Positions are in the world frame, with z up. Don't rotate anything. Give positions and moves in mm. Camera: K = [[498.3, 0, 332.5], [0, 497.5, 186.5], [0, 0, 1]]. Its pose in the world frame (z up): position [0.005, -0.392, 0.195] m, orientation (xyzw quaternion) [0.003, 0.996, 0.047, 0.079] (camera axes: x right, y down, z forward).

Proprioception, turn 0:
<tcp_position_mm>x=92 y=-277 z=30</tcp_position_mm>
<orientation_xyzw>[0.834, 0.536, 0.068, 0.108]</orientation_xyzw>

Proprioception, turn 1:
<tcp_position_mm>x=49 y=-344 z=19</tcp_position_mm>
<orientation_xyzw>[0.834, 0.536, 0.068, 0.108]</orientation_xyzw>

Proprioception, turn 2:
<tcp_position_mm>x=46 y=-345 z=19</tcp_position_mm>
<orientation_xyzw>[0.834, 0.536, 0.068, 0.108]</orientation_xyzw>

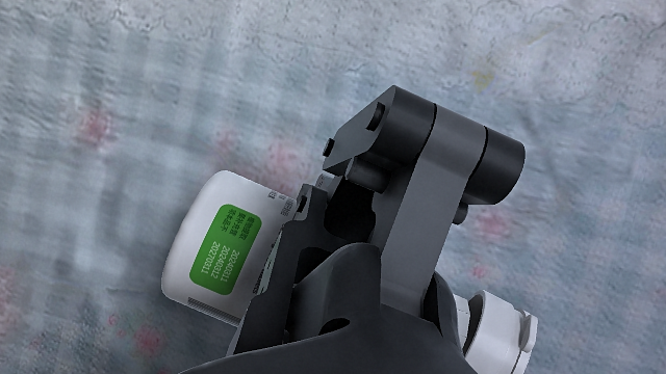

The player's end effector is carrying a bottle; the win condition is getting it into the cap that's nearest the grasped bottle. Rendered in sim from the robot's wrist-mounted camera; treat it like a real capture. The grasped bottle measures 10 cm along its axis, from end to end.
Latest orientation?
[0.834, 0.536, 0.068, 0.108]
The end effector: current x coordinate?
46
